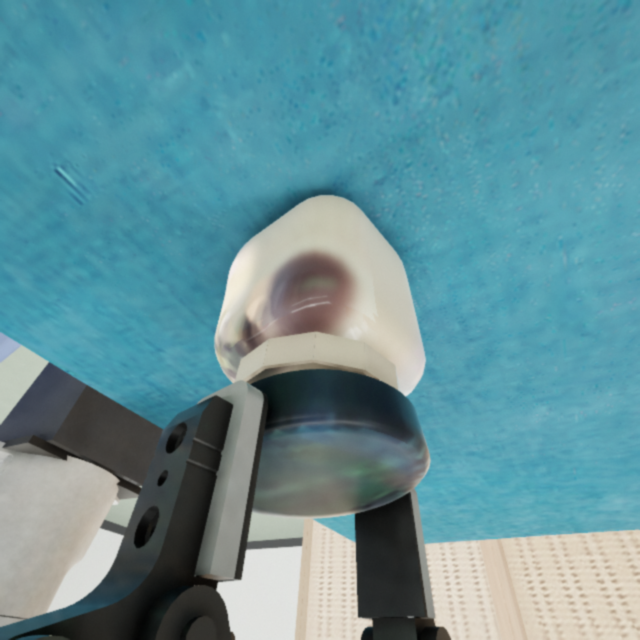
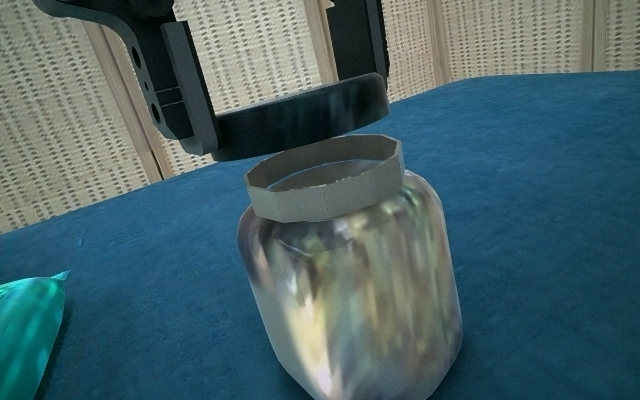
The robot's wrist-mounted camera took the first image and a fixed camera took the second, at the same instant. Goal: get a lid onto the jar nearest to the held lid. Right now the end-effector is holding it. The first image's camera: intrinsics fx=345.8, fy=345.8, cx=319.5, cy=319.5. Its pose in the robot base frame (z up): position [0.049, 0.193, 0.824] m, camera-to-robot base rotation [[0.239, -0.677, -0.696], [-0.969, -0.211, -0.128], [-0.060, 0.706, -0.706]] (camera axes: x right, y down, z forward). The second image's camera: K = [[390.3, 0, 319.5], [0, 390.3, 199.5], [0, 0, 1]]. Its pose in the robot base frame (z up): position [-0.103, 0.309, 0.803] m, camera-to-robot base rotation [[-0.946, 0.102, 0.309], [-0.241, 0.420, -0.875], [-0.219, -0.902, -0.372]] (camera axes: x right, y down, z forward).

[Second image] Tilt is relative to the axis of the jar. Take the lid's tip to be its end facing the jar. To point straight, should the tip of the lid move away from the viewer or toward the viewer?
away
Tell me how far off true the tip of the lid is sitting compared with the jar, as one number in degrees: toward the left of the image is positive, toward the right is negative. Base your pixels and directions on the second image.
-2°
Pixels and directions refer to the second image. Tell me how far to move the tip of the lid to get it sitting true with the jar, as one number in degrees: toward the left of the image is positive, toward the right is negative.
2°
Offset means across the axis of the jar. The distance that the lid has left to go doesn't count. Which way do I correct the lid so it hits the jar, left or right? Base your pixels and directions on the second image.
right
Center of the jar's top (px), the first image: (316, 414)
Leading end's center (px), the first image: (313, 436)
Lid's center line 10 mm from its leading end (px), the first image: (313, 466)
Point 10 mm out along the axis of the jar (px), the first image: (314, 440)
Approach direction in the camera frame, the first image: [0.06, -0.71, 0.71]
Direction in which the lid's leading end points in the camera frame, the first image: [-0.03, -0.68, 0.74]
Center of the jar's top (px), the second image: (320, 158)
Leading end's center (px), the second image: (300, 133)
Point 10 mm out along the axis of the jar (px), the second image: (314, 133)
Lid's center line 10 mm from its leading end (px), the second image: (293, 107)
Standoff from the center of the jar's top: 0.0110 m
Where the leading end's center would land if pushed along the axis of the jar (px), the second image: (307, 161)
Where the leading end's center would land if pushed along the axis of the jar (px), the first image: (315, 406)
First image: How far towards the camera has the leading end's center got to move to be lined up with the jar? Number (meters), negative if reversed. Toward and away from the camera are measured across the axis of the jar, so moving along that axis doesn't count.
-0.0052
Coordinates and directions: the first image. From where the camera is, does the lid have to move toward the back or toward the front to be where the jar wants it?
back
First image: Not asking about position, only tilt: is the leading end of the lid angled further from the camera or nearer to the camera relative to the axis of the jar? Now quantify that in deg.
3° further
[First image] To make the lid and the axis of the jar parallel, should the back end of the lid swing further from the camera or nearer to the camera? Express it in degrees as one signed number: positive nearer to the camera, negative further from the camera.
-3
